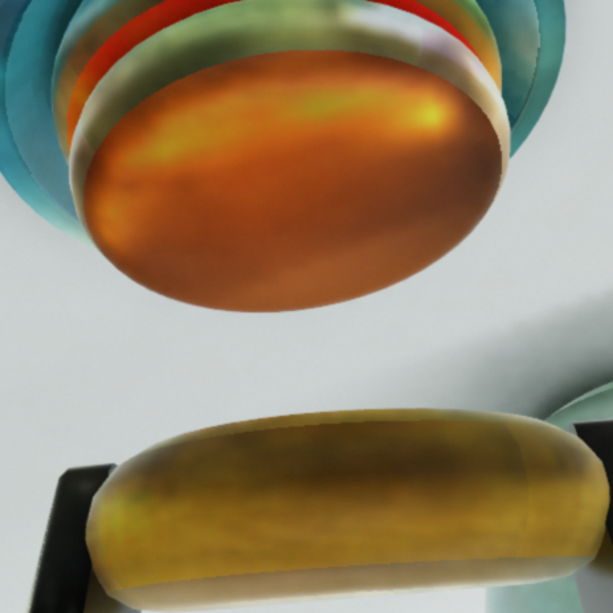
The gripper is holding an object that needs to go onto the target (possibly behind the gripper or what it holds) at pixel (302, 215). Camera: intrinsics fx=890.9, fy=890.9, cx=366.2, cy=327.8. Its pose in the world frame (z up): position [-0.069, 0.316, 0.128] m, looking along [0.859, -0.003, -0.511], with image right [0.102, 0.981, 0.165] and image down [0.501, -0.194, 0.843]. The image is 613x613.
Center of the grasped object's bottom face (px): [346, 445]
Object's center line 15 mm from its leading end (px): [354, 562]
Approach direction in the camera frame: [-0.17, -0.84, 0.51]
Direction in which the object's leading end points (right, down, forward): [-0.08, -0.95, 0.30]
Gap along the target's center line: 40.4 mm
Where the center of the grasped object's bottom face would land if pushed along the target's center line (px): [306, 208]
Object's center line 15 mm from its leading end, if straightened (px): [365, 556]
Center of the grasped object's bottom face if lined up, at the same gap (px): [341, 451]
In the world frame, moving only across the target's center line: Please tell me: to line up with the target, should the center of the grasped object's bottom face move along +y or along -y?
-y
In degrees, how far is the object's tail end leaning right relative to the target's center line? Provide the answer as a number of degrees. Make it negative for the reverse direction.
-6
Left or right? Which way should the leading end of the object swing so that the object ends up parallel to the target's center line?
Left
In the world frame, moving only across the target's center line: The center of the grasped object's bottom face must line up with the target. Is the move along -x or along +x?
+x
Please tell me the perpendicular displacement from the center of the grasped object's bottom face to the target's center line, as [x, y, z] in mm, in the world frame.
[1.5, -0.9, 0.0]
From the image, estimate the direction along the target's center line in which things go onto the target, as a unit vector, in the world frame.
[0.00, 0.00, -1.00]
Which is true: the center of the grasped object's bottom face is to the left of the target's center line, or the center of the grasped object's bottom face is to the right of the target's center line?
Right
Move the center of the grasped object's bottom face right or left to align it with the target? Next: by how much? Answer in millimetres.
Left, 0.8 mm
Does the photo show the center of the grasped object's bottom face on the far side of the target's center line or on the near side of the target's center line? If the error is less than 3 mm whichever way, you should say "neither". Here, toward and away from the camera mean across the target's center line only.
neither
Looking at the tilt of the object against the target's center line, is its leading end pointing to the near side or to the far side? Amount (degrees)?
Near side, 13 degrees
